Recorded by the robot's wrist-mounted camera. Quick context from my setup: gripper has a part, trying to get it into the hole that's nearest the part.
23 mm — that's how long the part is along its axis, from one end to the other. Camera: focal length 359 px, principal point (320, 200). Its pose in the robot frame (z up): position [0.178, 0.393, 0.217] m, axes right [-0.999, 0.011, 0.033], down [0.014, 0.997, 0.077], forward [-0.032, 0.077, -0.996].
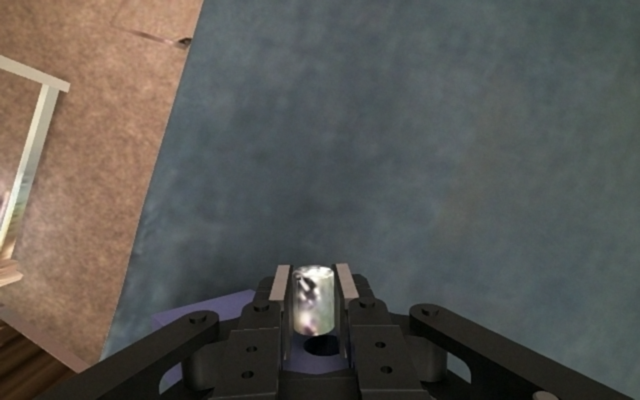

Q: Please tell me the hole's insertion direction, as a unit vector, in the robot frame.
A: [0.00, 1.00, 0.00]
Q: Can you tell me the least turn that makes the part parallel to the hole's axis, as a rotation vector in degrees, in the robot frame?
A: [3, 0, 0]
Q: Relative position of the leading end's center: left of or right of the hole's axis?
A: Left
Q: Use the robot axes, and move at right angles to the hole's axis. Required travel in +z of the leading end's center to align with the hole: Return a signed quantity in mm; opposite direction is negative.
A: 0.1
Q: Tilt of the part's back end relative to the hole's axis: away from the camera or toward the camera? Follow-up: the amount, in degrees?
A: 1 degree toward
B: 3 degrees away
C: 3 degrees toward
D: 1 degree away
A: C
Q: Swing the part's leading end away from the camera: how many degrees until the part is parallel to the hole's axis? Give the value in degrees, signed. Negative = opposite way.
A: -3
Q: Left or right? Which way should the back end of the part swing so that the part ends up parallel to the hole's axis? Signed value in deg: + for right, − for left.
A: 0
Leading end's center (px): (314, 325)
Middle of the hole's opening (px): (325, 344)
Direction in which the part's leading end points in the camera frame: [0.01, 0.99, 0.13]
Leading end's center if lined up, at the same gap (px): (325, 325)
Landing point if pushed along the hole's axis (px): (314, 345)
